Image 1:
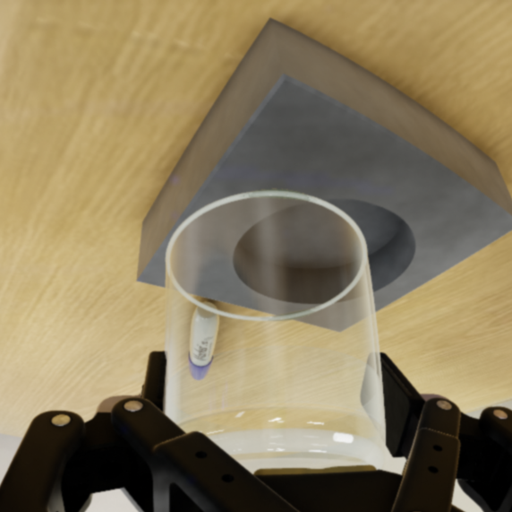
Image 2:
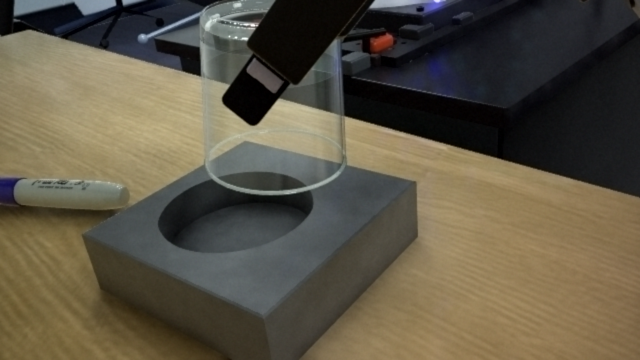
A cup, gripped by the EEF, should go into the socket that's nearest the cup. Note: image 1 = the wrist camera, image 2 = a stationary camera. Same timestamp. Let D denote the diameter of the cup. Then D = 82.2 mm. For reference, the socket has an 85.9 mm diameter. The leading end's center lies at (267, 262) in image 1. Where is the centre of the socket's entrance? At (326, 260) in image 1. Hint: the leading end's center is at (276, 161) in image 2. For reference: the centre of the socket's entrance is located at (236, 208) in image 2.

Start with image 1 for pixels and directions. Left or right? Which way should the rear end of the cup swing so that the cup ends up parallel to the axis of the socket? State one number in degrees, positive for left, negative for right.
1

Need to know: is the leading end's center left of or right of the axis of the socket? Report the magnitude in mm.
25 mm left

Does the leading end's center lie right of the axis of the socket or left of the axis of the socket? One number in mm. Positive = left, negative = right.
25

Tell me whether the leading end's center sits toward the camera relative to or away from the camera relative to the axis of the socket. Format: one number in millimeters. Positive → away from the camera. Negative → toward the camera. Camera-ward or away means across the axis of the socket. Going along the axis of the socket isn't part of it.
-23

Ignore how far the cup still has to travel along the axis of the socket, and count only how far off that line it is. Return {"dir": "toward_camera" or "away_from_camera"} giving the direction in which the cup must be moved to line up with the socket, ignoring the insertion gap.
{"dir": "away_from_camera"}

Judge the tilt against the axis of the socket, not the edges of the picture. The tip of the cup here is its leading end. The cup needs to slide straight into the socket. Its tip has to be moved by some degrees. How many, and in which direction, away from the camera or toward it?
6 degrees, toward the camera.

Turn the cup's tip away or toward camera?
toward
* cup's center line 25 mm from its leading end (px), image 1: (271, 315)
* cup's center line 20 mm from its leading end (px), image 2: (274, 130)
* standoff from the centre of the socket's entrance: 14 mm
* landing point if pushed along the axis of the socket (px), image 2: (279, 182)
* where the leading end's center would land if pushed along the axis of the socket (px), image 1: (266, 235)
